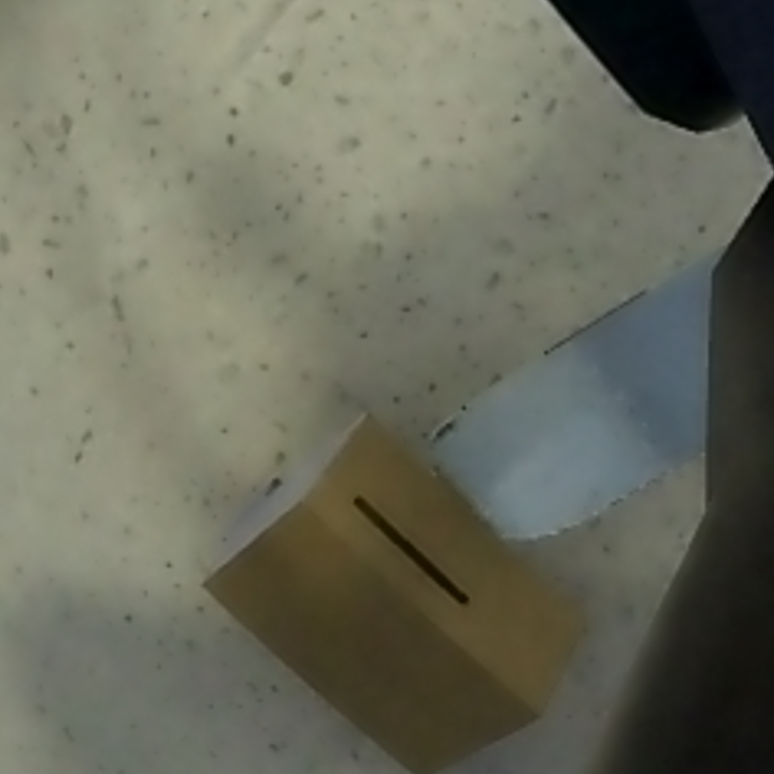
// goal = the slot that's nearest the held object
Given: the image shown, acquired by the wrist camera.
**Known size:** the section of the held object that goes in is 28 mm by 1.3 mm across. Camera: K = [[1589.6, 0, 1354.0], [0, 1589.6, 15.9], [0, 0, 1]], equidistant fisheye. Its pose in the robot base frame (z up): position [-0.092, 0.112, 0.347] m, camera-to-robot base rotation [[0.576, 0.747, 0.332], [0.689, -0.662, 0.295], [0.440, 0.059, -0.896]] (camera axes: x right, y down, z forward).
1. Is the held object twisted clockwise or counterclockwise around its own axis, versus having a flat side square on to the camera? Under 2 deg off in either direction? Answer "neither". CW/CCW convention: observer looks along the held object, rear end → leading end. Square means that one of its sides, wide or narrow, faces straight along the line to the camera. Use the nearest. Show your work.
Across its leading end, its midline runs from [433, 479] to [481, 529]
Square to the camera, that would run from [438, 475] to [476, 534]
So it's rolled about 14° counterclockwise
Answer: Counterclockwise
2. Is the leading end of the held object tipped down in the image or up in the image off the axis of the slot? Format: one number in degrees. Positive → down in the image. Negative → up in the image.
-2
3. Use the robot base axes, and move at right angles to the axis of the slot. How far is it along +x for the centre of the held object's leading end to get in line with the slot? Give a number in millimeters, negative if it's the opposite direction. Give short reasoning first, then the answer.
Move down in the image ≈ 2.2 mm, along [0.96, -0.14, 0.24]
Move farther from the camera ≈ -2.3 mm, along [0.28, 0.50, -0.82]
x: 2.2 × 0.96 + -2.3 × 0.28 = 1.5 mm
Answer: 1.5
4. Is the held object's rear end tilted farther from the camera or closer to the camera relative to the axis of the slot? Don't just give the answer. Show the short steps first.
If it were straight, the held object would be seen about 41° from end-on
It's seen about 34° from end-on
Its rear end leans 41 - 34 = 7° closer to the camera, so its leading end points farther from the camera
Answer: Closer
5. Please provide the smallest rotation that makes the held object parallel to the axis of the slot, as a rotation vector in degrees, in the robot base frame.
[-7, 0, 0]
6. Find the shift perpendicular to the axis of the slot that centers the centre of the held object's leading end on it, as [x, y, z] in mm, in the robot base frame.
[1.4, -1.5, 2.4]
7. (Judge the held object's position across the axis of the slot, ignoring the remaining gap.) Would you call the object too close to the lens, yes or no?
No
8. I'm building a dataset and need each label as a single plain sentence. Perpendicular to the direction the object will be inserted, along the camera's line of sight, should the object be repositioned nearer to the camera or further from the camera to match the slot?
It should be repositioned nearer to the camera.
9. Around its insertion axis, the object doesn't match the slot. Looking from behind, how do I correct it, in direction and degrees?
Counter-clockwise by 4°
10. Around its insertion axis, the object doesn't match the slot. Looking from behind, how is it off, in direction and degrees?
Clockwise by 4°
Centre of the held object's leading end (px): [457, 504]
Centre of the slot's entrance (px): [412, 552]
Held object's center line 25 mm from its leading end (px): [522, 462]
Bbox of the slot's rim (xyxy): [354, 498, 469, 605]
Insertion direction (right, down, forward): [-0.82, 0.53, 0.22]
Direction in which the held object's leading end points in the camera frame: [-0.81, 0.48, 0.34]
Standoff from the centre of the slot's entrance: 16.9 mm
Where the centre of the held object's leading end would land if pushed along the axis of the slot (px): [412, 537]
